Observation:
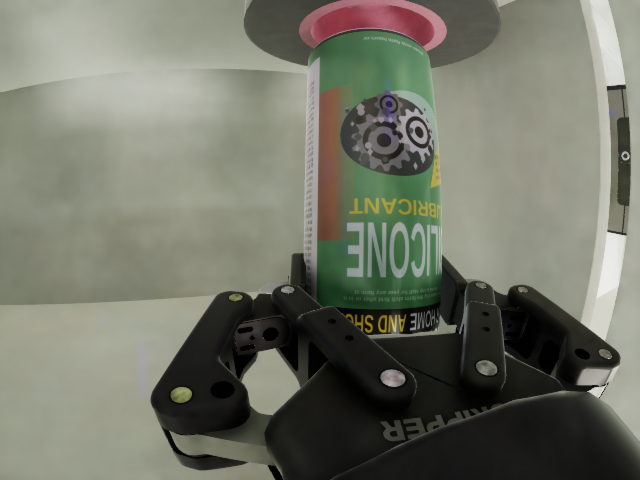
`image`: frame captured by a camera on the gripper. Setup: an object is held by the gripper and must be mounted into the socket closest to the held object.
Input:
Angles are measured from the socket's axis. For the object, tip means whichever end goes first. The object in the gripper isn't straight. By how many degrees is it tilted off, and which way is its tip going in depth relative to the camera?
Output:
12°, tip away from the camera

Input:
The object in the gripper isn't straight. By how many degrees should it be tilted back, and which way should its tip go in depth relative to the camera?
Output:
12°, tip toward the camera

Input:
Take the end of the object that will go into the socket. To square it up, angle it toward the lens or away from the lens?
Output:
Toward the lens

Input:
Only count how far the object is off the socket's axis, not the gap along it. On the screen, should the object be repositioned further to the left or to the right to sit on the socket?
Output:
It should be repositioned further to the right.

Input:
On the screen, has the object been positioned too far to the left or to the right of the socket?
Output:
It has been positioned too far to the left.

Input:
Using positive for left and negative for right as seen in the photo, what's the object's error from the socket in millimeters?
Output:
+2.9 mm
